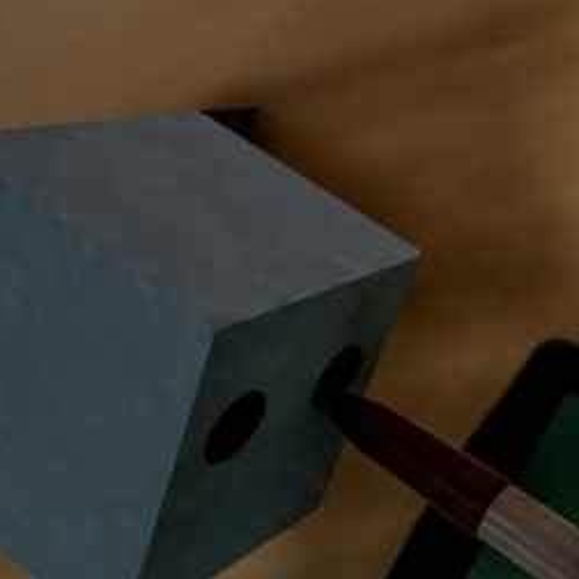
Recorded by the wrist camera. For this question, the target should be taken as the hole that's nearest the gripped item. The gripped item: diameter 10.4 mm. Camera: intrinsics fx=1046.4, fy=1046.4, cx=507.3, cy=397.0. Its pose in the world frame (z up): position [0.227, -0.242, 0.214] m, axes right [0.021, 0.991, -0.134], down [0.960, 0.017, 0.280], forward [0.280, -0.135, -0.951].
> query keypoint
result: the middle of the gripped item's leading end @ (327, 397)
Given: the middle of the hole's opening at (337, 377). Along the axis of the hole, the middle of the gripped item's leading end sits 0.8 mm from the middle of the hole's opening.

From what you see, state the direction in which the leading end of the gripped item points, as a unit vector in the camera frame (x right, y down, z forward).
[-0.81, -0.52, 0.27]
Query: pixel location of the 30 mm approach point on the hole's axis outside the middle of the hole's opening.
(483, 477)
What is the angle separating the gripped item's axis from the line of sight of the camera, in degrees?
66.2
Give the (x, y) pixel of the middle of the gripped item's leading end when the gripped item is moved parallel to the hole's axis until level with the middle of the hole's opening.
(323, 395)
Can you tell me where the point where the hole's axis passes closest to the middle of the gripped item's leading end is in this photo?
(340, 380)
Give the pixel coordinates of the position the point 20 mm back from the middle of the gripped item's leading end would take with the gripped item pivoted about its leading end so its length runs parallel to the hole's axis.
(423, 464)
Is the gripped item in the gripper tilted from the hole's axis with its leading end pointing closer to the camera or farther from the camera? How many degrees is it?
2.7° farther
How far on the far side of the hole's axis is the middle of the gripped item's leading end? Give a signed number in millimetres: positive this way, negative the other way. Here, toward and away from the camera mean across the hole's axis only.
-0.3
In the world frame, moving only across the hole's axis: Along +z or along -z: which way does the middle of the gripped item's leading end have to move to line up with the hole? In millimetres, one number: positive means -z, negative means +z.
1.7
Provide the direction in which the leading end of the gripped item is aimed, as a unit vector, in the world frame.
[-0.44, -0.85, -0.29]
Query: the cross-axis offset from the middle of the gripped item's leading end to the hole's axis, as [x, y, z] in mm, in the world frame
[-2.6, 1.9, -1.7]
